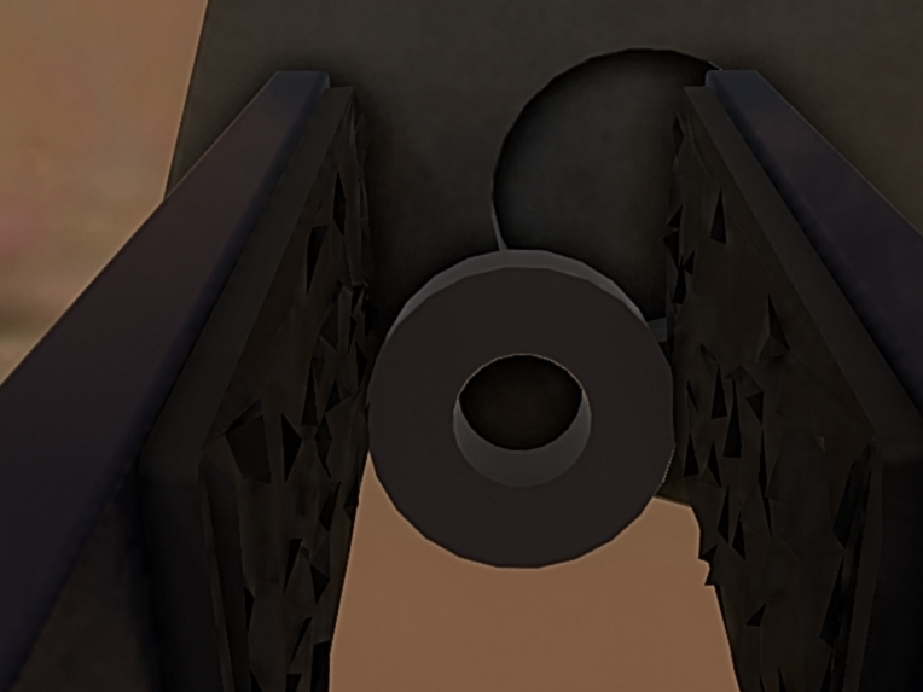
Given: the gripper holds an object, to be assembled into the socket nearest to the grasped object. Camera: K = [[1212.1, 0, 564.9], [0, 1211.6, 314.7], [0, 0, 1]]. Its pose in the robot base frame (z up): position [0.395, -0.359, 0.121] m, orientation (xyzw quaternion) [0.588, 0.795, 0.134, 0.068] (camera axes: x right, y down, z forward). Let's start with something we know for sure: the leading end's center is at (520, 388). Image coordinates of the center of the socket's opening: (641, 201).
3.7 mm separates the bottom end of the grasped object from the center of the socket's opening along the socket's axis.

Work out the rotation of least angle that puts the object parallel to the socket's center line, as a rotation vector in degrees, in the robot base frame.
[-2, 6, 0]

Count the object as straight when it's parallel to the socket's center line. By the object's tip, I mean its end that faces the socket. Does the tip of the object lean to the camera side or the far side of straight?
It leans to the far side, by 6°.

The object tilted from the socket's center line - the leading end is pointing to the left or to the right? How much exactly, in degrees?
left, 1°

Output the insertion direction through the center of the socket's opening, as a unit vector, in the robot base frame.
[0.00, 0.00, -1.00]

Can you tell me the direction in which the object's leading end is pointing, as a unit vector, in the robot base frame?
[0.10, 0.03, -0.99]

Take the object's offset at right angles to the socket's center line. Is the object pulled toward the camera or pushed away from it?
pushed

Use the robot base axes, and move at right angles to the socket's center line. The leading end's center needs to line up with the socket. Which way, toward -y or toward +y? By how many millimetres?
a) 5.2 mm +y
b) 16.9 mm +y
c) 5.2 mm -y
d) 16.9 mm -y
a

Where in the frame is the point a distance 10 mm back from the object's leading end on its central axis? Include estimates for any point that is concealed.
(522, 423)

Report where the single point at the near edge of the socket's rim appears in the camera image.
(611, 51)

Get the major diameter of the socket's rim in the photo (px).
304 px

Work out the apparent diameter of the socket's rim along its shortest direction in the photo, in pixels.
292 px

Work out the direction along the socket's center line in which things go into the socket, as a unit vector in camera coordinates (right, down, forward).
[-0.05, -0.29, 0.95]

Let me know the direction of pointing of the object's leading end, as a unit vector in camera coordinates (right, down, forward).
[-0.05, -0.19, 0.98]

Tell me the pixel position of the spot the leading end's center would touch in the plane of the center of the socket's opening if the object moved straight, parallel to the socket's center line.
(519, 373)
